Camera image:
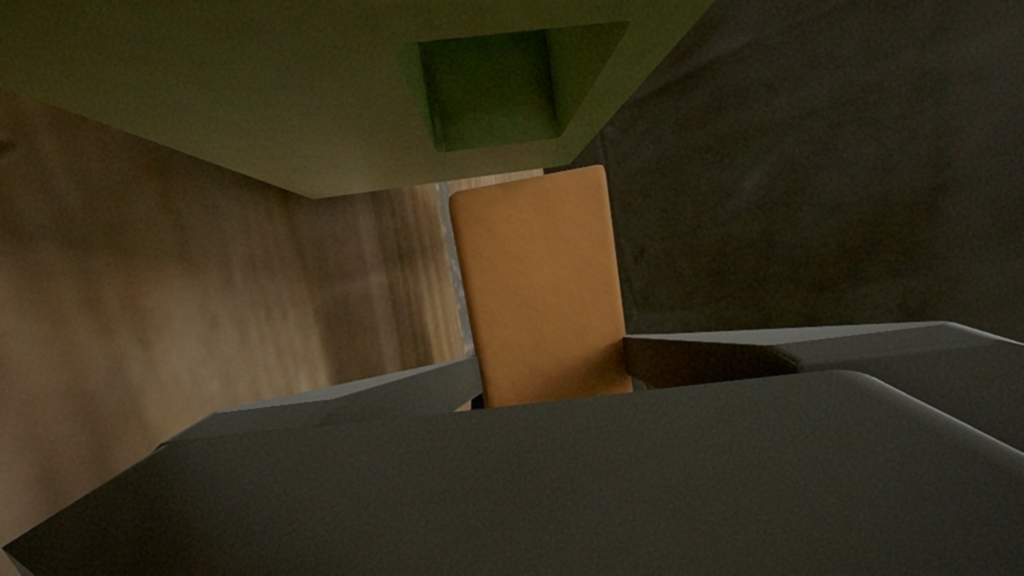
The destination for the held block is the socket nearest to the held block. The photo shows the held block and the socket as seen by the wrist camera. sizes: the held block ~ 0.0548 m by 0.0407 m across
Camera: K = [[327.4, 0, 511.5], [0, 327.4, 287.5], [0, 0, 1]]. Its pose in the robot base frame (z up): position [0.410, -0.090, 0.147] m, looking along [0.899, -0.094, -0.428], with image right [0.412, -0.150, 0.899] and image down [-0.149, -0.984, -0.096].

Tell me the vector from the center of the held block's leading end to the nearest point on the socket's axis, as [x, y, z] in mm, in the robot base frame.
[-15.8, 0.0, 2.8]
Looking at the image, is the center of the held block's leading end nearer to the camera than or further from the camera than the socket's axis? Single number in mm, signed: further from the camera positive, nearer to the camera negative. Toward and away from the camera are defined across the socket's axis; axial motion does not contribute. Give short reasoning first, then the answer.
Leading end at [527, 192], socket at [504, 107]
Gap along the axis ≈ 20.9 mm
Pushed straight in, it lands at [518, 127]
Its miss has a component of 21.9 px further from the camera
Scale that way ≈ 1.39 px/mm
Offset = 21.9 / 1.39 = 15.8 mm
Answer: 15.8
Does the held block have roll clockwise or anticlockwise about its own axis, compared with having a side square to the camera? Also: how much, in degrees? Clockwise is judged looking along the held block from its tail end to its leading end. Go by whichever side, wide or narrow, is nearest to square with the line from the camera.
Anticlockwise, 1 deg
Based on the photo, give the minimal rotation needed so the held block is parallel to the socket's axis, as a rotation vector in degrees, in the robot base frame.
[0, 0, -1]
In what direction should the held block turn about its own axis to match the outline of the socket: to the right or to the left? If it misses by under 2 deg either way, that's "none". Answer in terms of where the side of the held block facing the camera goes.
Right
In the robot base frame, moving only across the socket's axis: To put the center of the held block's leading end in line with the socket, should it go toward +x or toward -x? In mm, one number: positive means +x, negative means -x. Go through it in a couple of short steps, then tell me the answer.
Move to the right ≈ -3.0 mm, along [0.36, 0.00, 0.93]
Move further from the camera ≈ -15.7 mm, along [0.93, 0.00, -0.36]
x: -3.0 × 0.36 + -15.7 × 0.93 = -15.7 mm
Answer: -15.7
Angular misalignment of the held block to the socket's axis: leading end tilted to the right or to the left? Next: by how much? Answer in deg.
Left, 1 deg
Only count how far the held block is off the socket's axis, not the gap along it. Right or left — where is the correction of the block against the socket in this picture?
Left
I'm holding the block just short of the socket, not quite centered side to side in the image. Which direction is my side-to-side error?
Rightward.
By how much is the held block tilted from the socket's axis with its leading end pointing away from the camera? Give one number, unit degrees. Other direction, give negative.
-1
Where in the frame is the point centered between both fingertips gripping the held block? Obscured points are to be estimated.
[551, 362]
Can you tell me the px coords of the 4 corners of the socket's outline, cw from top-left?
[389, 44], [633, 19], [560, 137], [437, 153]
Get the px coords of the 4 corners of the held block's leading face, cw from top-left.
[445, 190], [604, 161], [579, 194], [482, 211]
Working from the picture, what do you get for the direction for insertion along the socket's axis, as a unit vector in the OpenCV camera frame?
[-0.15, -0.98, -0.09]
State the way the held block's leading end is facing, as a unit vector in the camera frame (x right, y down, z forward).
[-0.16, -0.98, -0.12]
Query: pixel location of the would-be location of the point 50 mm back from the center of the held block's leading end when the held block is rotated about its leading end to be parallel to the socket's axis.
[548, 340]
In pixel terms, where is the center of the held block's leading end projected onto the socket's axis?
[516, 184]
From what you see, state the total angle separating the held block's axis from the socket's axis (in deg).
1 deg
